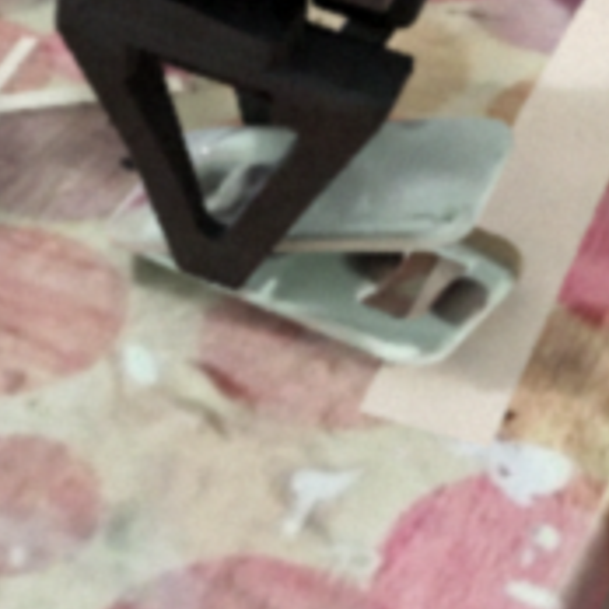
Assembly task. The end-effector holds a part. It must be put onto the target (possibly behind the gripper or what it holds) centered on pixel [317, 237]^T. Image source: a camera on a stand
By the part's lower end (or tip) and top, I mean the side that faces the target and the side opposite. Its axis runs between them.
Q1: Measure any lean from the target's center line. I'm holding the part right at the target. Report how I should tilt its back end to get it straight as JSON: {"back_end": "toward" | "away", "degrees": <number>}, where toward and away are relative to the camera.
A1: {"back_end": "toward", "degrees": 5.7}
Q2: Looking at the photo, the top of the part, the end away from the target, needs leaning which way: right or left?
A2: right
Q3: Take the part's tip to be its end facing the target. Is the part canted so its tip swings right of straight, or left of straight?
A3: Right
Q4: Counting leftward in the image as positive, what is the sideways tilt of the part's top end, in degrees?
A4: 14.7°
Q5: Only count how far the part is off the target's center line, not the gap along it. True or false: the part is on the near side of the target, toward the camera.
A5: True
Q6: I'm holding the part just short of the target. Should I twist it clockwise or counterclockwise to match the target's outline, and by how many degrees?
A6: Clockwise, 13.1 degrees.
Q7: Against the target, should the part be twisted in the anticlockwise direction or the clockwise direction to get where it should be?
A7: clockwise
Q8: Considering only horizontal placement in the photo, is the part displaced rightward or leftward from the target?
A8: It's displaced leftward.
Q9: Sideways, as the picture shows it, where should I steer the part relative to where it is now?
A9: Further right
